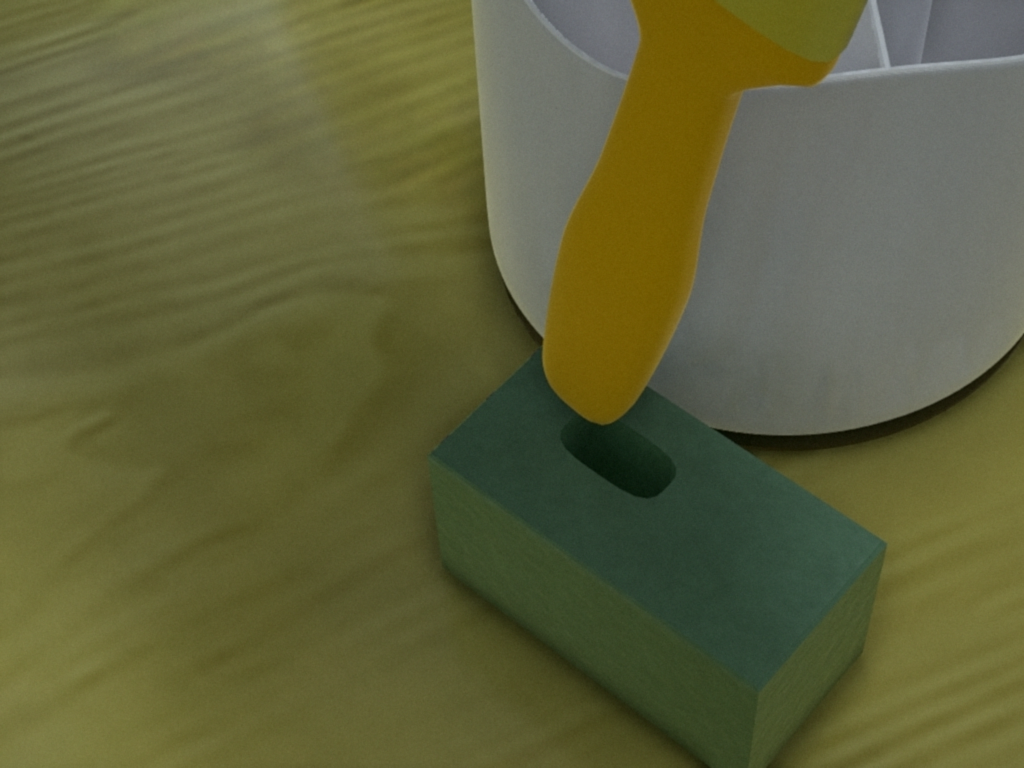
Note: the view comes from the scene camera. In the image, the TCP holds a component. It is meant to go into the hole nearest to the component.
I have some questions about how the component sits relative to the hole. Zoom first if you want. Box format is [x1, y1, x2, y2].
[340, 10, 950, 620]
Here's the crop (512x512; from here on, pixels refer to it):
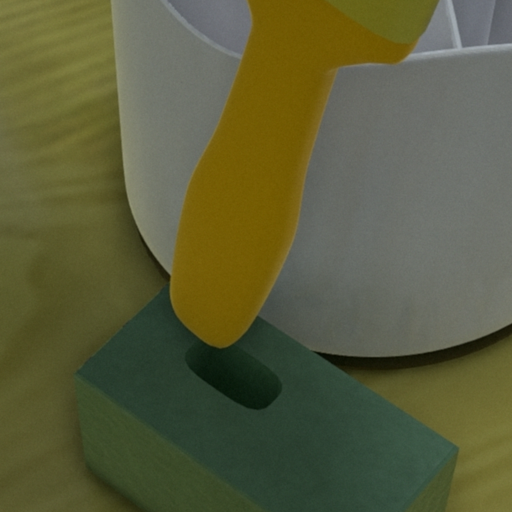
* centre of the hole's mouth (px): (233, 372)
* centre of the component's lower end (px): (202, 328)
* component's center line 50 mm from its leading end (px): (244, 201)
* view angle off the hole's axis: 34°
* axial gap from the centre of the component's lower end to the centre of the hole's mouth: 7.3 mm
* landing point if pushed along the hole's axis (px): (202, 348)
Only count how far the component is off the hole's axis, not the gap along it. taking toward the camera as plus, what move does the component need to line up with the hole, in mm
+6.2 mm
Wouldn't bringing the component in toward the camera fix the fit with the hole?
Yes
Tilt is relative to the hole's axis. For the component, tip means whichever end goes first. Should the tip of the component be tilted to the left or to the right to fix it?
The tip should be tilted to the right.
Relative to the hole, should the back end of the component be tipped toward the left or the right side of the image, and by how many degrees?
Toward the left side, 9 degrees
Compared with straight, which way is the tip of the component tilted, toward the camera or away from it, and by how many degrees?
Away from the camera, 7°
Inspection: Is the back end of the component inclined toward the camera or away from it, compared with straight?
The back end is inclined 7° toward the camera.
